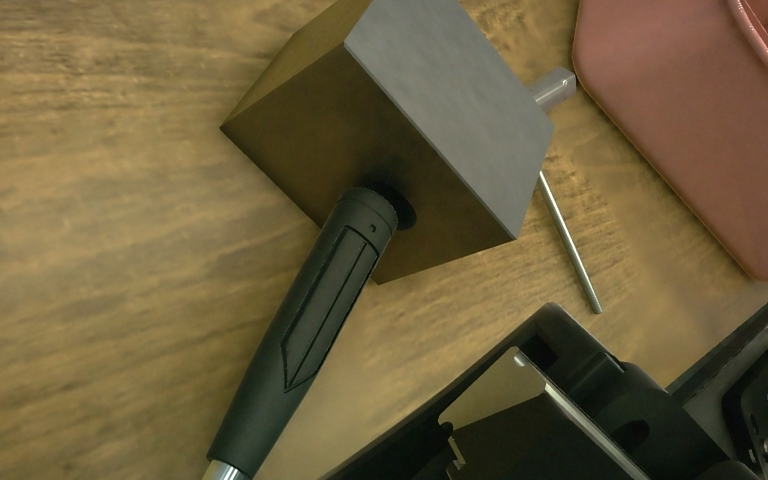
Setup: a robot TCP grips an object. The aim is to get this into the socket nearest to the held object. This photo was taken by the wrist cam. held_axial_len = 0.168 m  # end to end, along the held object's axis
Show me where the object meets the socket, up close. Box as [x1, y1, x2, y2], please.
[190, 110, 490, 410]
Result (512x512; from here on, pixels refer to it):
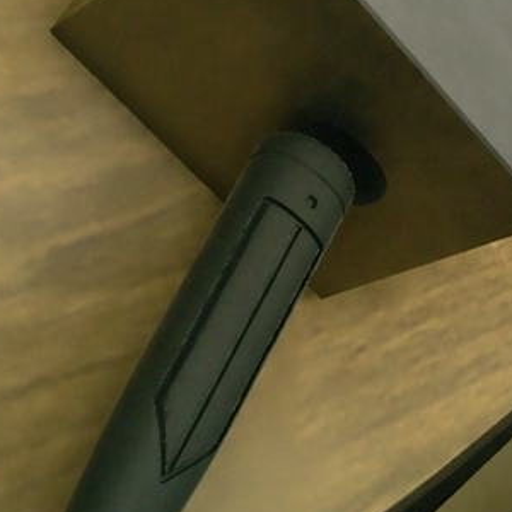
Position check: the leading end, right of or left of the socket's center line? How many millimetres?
4.1 mm left
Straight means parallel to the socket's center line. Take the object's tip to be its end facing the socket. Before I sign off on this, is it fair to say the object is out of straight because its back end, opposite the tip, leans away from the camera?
Yes
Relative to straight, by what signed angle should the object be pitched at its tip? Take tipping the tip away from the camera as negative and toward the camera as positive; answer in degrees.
-7°
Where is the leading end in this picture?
(311, 161)
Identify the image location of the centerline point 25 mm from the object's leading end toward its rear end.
(247, 277)
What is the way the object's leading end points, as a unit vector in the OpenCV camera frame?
[0.40, -0.76, 0.52]
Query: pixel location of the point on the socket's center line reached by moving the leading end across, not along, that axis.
(333, 173)
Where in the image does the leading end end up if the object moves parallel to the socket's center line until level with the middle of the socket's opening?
(316, 153)
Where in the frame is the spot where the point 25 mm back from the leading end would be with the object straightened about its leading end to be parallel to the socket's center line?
(254, 269)
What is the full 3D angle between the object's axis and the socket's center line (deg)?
7
